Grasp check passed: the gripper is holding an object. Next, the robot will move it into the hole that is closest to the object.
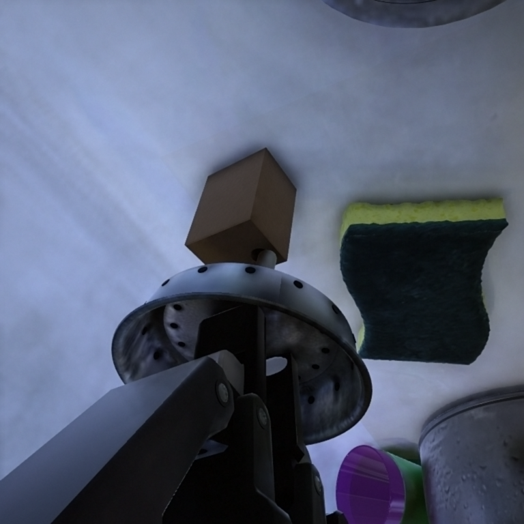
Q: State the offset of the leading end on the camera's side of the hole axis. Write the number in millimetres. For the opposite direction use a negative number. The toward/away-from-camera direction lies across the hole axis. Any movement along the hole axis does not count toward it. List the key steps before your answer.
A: Leading end at (267,255), hole at (260,255)
Gap along the axis ≈ 2.1 mm
Pushed straight in, it lands at (268,251)
Its miss has a component of 5.3 px nearer to the camera
Scale that way ≈ 1.61 px/mm
Offset = 5.3 / 1.61 = 3.3 mm
So: +3.3
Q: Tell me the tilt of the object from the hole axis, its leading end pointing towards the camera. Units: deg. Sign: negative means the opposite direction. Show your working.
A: Leading end at (267,255)
20 mm back along its center line: (259,290)
If it were straight, that would be at (261,293)
The difference has a component of 3.1 px nearer to the camera
At about 1.59 px/mm, that's 3.1 / 1.59 = 1.9 mm
Its tail end leans asin(1.9 / 20) = 5° that way, so its leading end points further from the camera
So: -5
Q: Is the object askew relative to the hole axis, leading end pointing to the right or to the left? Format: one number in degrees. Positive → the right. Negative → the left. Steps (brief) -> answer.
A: Leading end at (267,255)
20 mm back along its center line: (259,290)
If it were straight, that would be at (261,293)
The difference has a component of 2.1 px to the left
At about 2.62 px/mm, that's 2.1 / 2.62 = 0.8 mm
Its tail end leans asin(0.8 / 20) = 2° that way, so its leading end points to the right
So: +2
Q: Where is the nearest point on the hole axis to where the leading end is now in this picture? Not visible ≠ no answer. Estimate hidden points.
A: (260,259)
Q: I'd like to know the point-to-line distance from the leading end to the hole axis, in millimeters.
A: 4.4 mm
